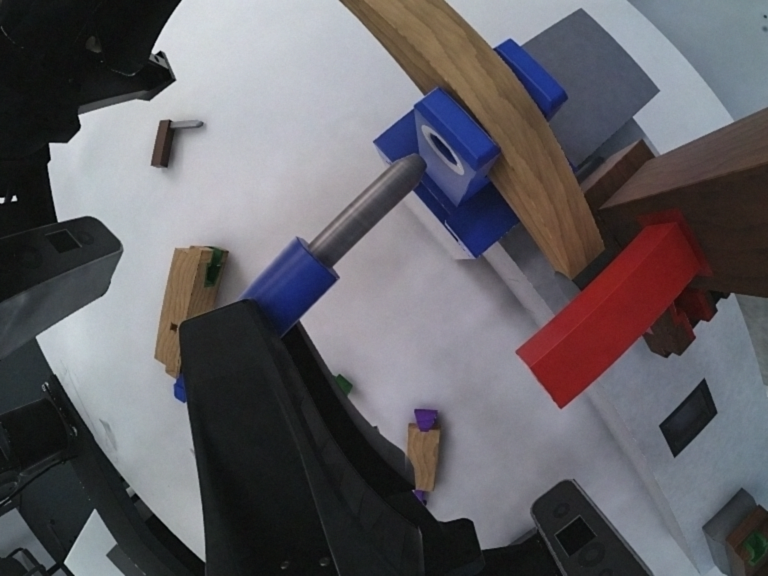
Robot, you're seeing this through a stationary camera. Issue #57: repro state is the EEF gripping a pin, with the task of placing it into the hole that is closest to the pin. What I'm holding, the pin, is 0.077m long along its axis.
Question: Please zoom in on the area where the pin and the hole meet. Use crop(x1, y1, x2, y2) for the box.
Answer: crop(300, 120, 490, 310)
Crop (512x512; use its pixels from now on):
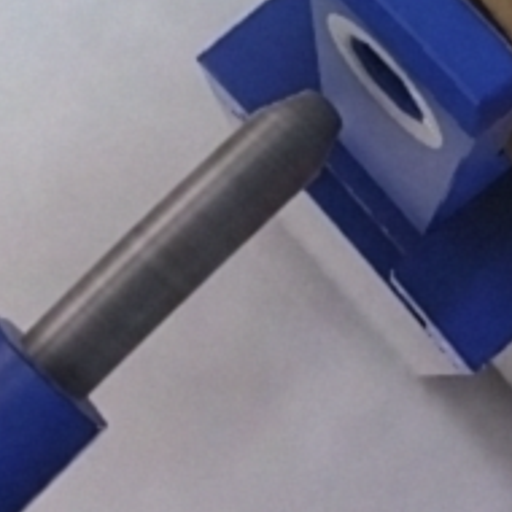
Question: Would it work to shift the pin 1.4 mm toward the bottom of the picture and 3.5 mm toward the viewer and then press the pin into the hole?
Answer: No. Swing the pin's back end 2.8° toward the top of the picture and 7.1° away from the viewer, pivoting on its leading end. Then make that move, and slide it straight in.
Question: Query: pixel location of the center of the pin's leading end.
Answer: (326, 106)
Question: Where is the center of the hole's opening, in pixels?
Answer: (385, 80)
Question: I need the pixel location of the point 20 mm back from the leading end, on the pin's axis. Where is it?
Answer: (165, 257)
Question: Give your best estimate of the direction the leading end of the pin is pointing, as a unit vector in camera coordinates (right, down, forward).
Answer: [0.72, -0.69, -0.05]
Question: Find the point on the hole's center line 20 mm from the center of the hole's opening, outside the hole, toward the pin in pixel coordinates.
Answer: (210, 225)
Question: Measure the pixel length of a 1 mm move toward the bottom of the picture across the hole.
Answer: 11.5
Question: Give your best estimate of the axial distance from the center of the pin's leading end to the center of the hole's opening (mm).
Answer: 5.0
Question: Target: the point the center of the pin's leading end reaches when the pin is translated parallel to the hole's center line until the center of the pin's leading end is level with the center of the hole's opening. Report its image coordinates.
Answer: (368, 73)
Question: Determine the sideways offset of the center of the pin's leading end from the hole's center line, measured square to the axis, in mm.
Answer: 3.8
